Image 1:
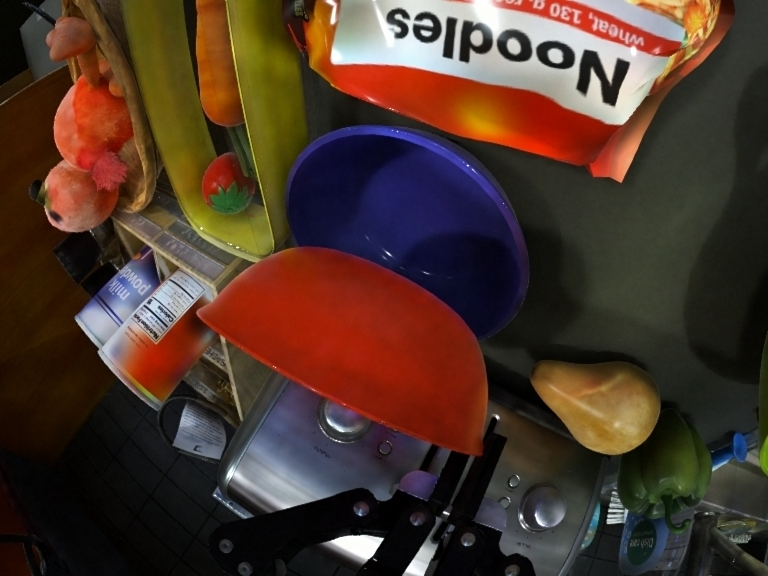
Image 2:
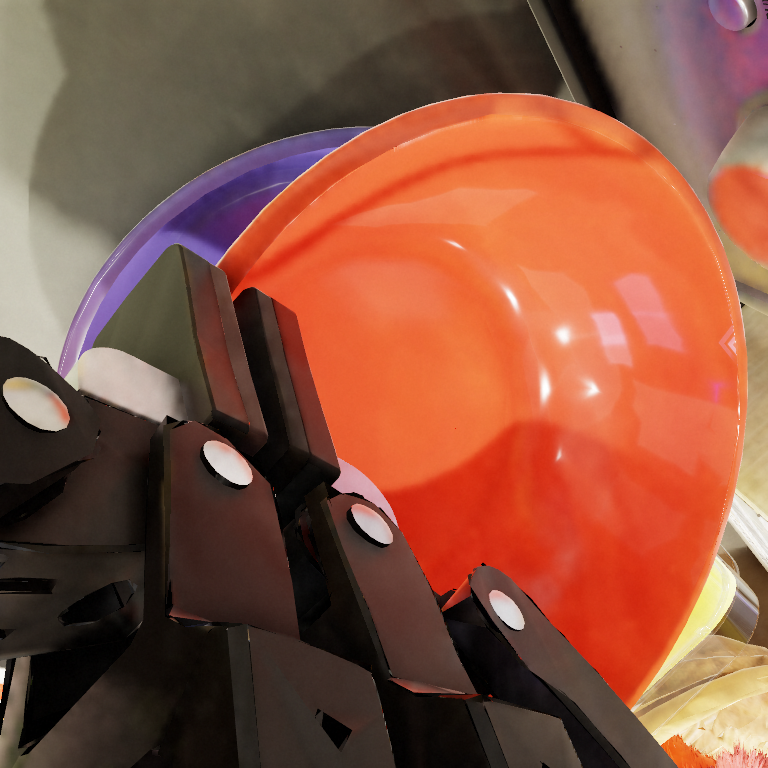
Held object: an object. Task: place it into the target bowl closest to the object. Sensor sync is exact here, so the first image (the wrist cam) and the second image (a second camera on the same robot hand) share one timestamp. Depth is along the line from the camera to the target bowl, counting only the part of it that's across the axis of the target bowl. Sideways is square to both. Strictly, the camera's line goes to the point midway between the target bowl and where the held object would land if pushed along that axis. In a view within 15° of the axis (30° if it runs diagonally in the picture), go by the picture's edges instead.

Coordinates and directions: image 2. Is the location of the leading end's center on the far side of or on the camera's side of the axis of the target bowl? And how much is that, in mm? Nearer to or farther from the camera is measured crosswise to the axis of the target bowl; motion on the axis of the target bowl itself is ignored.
Camera's side, 8.1 mm

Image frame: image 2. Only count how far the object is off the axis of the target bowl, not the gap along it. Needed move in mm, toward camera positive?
-8.1 mm

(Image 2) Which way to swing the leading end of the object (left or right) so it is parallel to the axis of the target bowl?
Right

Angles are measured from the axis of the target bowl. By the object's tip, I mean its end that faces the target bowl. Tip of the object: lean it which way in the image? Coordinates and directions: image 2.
Right

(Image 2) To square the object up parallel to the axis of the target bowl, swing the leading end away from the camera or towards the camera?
Towards
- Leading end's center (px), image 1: x=382, y=298
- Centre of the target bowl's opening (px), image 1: x=390, y=258
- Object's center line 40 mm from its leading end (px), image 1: x=344, y=374
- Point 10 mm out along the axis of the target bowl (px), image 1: x=381, y=270
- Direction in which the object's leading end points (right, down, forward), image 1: [0.43, -0.86, 0.28]
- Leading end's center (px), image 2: x=370, y=435
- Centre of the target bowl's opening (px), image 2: x=350, y=408
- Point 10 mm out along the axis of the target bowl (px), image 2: x=362, y=429
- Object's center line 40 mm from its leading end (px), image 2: x=483, y=491
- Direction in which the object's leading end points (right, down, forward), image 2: [-0.55, -0.21, 0.81]
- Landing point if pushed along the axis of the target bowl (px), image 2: x=340, y=384
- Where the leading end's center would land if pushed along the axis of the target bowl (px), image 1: x=402, y=267

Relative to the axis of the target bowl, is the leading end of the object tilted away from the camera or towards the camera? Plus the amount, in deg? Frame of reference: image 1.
Towards, 19°

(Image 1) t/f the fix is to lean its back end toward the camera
true
